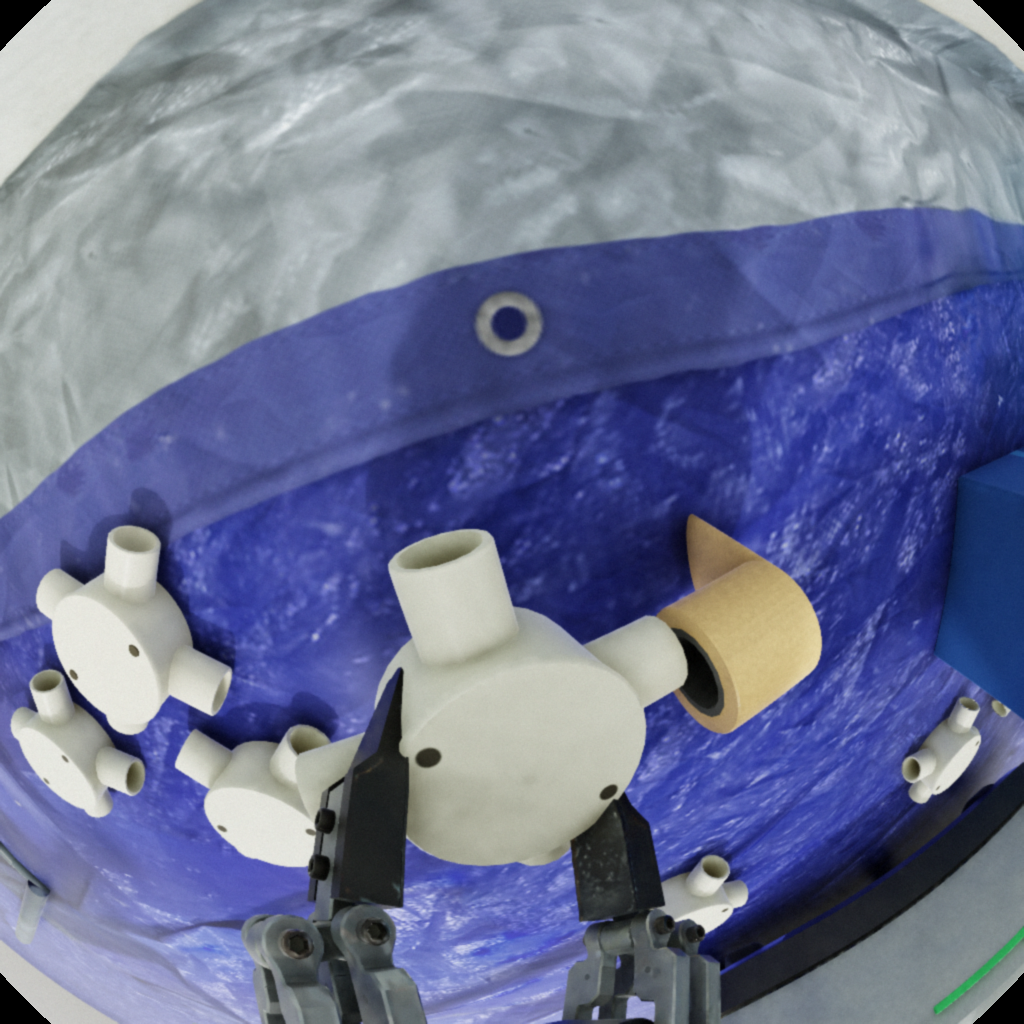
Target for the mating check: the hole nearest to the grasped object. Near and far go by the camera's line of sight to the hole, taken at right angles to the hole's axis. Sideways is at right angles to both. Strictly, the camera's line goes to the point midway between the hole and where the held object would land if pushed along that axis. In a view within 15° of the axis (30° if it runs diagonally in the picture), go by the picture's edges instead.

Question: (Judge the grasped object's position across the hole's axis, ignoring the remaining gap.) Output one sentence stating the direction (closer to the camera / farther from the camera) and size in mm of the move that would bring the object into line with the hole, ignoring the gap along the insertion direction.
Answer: Move it 1 mm closer to the camera.
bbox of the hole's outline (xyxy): [668, 636, 718, 708]
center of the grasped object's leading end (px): [663, 651]
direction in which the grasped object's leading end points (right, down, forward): [0.91, -0.31, 0.28]
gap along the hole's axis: 4 mm
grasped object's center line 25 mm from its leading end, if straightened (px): [592, 688]
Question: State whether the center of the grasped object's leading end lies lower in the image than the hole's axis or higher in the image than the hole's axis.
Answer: higher
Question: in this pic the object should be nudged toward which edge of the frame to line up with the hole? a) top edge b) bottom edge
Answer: b
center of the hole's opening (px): [692, 673]
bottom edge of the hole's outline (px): [711, 709]
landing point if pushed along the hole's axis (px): [674, 644]
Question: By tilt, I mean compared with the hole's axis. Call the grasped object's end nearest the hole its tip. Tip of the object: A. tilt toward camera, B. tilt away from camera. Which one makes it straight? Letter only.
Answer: A
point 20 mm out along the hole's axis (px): [637, 704]
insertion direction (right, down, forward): [0.91, -0.35, 0.22]
